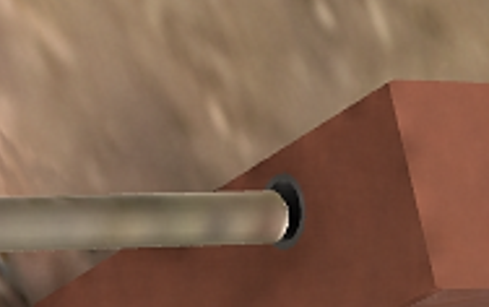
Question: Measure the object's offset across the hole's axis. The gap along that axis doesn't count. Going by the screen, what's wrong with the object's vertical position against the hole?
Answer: It's low
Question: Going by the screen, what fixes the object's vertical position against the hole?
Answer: Bring it higher
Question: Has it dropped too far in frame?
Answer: Yes
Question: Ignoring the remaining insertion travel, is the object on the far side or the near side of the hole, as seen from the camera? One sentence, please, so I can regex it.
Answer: It is on the near side.
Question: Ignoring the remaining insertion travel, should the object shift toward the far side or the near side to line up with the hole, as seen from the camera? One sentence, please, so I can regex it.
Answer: It should shift toward the far side.
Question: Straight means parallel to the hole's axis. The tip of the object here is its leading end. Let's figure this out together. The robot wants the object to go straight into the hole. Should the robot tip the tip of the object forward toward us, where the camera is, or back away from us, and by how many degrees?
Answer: Back away from us, 4 degrees.
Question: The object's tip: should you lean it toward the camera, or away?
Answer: away
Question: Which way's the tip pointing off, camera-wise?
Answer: Toward the camera.
